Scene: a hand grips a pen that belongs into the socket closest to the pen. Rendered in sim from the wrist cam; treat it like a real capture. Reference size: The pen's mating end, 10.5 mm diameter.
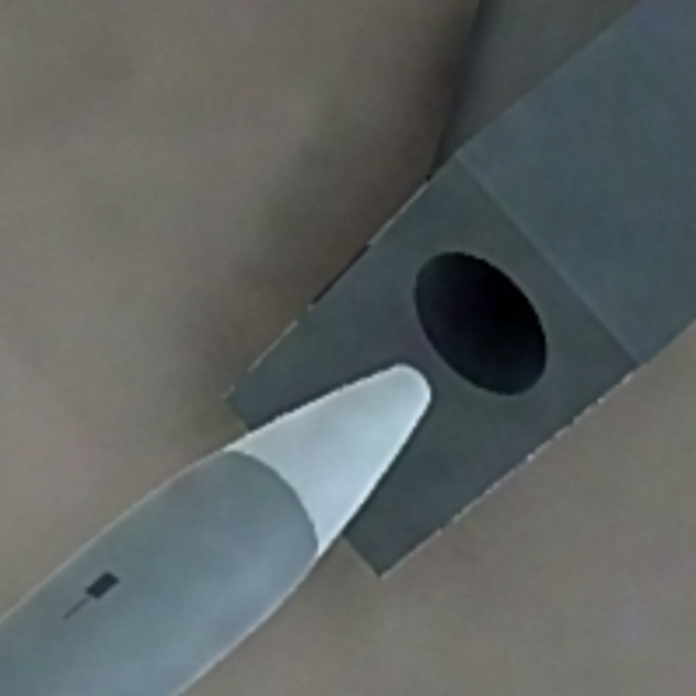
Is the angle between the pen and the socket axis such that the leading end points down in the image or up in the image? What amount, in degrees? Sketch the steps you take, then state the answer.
Leading end at (412, 385)
30 mm back along its center line: (109, 638)
If it were straight, that would be at (113, 641)
The difference has a component of 4.3 px up in the image
At about 16.01 px/mm, that's 4.3 / 16.01 = 0.3 mm
Its back end leans asin(0.3 / 30) = 1° that way, so its leading end points down in the image
Final answer: Down, 1°
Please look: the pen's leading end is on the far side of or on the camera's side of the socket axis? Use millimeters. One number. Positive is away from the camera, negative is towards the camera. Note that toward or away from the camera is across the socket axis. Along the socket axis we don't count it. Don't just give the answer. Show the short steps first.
Leading end at (412, 385), socket at (479, 324)
Gap along the axis ≈ 9.9 mm
Pushed straight in, it lands at (502, 307)
Its miss has a component of 28.4 px towards the camera
Scale that way ≈ 9.36 px/mm
Offset = 28.4 / 9.36 = 3.0 mm
Final answer: -3.0
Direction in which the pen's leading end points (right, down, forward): [0.69, -0.59, 0.42]
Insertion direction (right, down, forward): [0.69, -0.59, 0.42]
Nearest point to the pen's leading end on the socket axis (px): (389, 401)
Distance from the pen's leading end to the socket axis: 3.0 mm
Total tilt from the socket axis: 1°
